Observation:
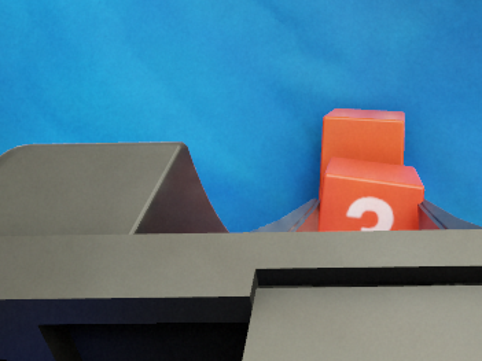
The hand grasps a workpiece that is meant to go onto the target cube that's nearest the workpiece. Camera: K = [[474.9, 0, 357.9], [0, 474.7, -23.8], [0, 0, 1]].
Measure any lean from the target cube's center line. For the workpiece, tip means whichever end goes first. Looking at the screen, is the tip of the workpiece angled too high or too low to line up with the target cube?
Too low
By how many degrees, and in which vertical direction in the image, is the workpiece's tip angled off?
2° down
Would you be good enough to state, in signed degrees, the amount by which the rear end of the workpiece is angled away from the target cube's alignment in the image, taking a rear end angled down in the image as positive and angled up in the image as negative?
-2°
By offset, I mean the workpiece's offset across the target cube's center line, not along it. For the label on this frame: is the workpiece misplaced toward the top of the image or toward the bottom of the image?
Bottom
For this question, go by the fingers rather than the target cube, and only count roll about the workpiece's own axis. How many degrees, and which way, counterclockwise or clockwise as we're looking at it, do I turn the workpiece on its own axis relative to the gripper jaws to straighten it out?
8 degrees counterclockwise
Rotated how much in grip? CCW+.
-8°
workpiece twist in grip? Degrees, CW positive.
+8°
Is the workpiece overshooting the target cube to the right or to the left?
right
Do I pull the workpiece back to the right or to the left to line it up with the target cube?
left
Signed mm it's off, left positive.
-2.4 mm
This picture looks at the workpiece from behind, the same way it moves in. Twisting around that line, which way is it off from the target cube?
Clockwise.
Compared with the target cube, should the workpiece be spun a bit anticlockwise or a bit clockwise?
anticlockwise
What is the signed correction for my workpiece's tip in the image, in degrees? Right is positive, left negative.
4°
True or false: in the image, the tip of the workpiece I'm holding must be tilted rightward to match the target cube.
True
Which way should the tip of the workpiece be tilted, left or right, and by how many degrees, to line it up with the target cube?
Right, 4 degrees
